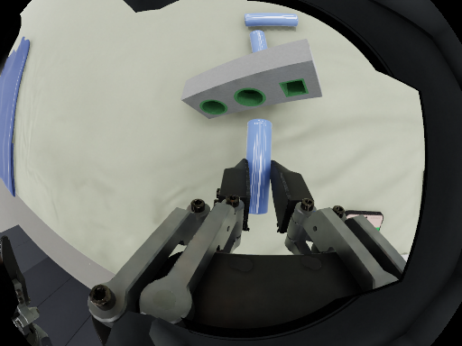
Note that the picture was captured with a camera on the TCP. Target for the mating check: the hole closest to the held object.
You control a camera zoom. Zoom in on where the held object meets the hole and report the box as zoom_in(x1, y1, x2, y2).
zoom_in(180, 50, 330, 200)
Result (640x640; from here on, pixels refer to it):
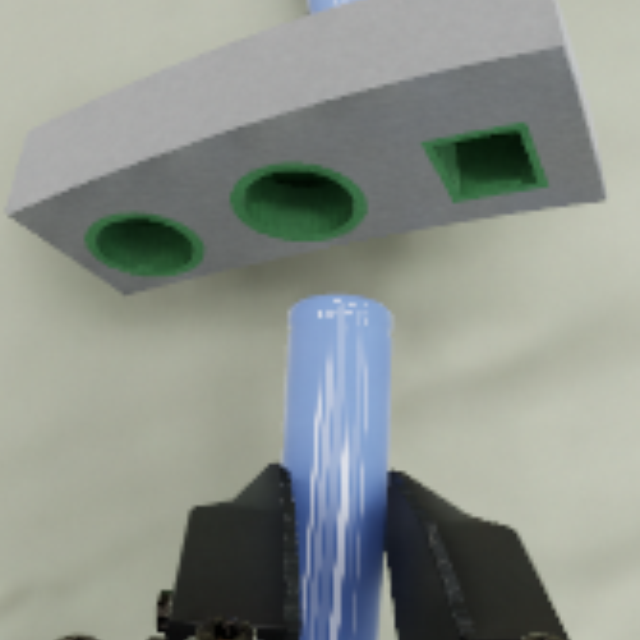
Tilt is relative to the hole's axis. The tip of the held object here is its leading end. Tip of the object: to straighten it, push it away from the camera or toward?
Away
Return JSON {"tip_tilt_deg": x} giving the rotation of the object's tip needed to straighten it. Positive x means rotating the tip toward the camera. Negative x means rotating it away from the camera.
{"tip_tilt_deg": -10}
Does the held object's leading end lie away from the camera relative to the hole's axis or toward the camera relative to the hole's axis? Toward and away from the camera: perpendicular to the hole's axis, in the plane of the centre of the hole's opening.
away
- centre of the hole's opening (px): (298, 204)
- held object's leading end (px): (340, 309)
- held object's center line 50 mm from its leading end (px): (327, 602)
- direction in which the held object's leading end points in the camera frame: [0.06, -1.00, 0.04]
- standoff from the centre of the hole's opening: 19.8 mm
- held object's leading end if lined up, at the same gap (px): (292, 298)
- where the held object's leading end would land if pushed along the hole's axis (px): (344, 217)
